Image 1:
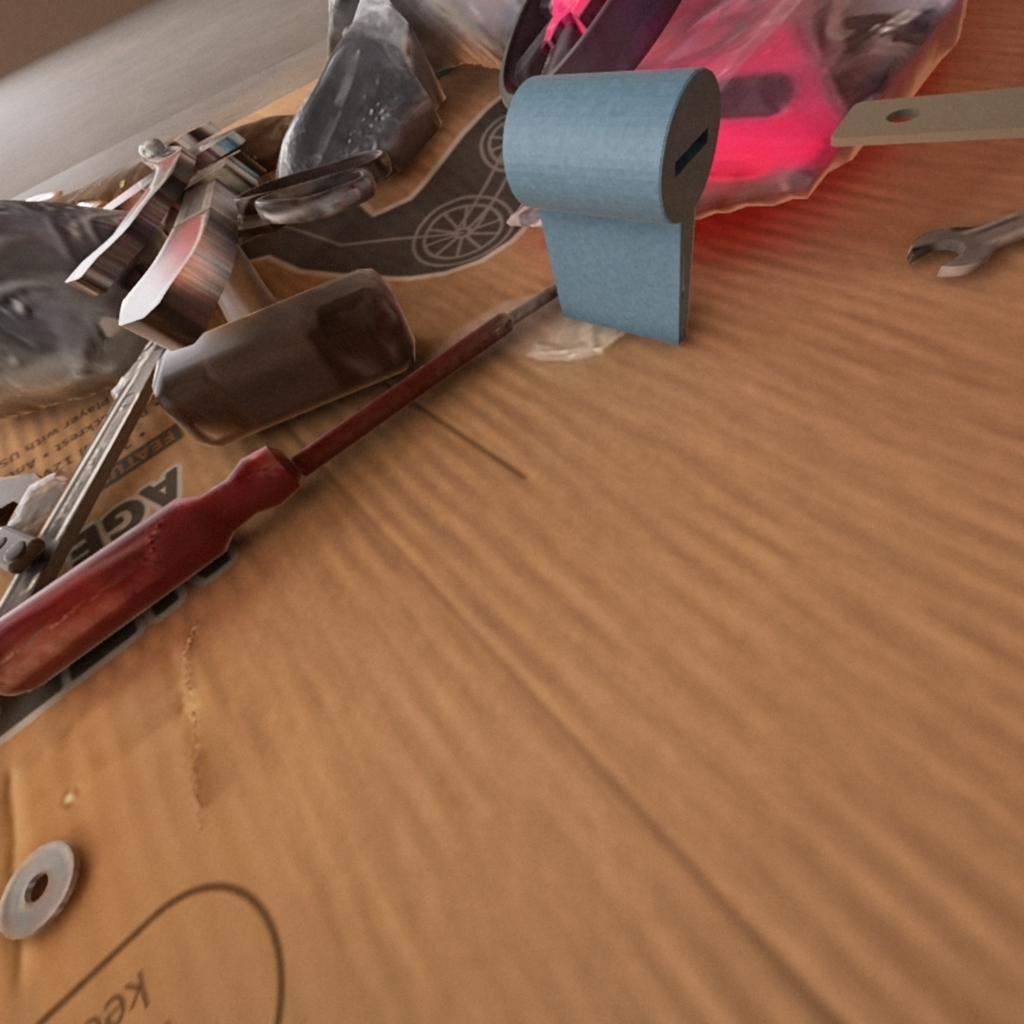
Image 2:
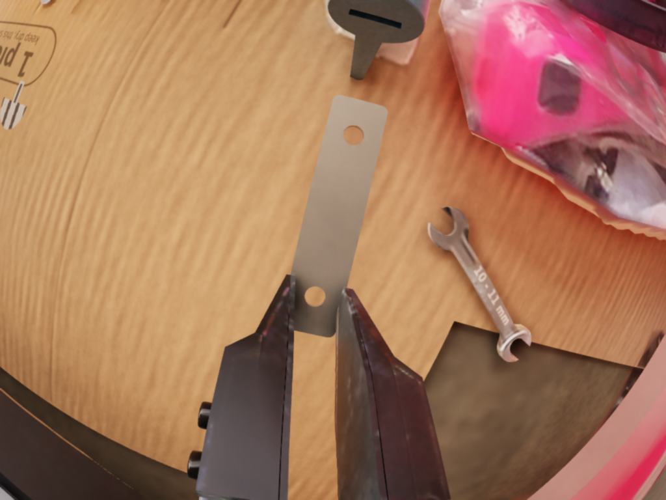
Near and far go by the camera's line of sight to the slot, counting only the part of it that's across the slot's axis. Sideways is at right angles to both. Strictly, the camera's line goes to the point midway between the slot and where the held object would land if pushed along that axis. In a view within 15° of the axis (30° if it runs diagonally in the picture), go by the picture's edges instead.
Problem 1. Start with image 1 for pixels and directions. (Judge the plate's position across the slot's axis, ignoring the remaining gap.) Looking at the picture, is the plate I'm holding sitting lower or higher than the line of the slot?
higher
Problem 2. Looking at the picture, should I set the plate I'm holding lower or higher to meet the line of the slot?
lower
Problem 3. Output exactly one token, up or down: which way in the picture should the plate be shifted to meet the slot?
down
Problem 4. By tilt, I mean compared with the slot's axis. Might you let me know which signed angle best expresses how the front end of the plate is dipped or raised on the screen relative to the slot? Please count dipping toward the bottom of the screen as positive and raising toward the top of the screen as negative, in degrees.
+4°
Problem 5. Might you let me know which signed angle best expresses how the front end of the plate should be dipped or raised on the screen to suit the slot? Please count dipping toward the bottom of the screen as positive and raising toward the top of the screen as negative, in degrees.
-4°
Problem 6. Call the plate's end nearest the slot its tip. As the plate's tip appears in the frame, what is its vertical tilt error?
Tip tilted down
